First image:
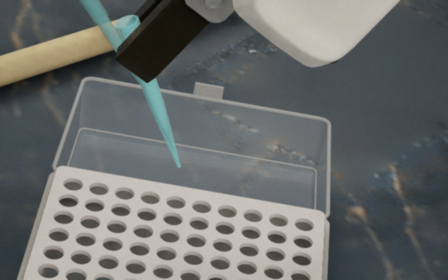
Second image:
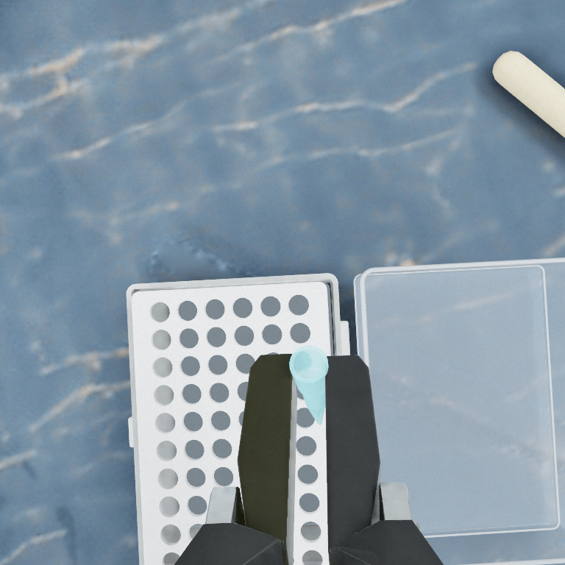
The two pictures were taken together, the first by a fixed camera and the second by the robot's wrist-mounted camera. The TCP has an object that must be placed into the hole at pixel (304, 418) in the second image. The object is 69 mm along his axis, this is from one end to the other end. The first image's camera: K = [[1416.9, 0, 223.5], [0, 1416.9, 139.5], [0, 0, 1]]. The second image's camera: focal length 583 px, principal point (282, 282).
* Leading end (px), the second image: (319, 422)
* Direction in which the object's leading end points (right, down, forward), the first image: [0.27, 0.79, 0.54]

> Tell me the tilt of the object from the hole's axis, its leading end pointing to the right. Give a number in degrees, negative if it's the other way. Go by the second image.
1.1
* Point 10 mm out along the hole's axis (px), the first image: (179, 182)
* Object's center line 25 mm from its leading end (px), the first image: (160, 116)
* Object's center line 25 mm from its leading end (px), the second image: (316, 405)
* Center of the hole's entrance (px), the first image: (176, 202)
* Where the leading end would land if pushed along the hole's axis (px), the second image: (320, 414)

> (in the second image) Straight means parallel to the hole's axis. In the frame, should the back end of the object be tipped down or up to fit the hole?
down

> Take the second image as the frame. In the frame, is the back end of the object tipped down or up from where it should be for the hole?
up

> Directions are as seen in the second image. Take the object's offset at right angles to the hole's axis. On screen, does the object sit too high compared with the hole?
Yes

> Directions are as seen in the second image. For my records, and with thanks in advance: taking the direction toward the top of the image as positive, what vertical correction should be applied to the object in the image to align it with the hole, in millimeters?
-2 mm
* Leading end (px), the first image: (179, 166)
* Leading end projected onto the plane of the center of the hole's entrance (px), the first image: (174, 192)
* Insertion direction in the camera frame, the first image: [-0.15, 0.79, 0.59]
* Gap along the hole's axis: 13 mm
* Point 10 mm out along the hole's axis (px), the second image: (303, 424)

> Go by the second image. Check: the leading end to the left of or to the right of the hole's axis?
Right

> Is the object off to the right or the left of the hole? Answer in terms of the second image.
It's off to the right.
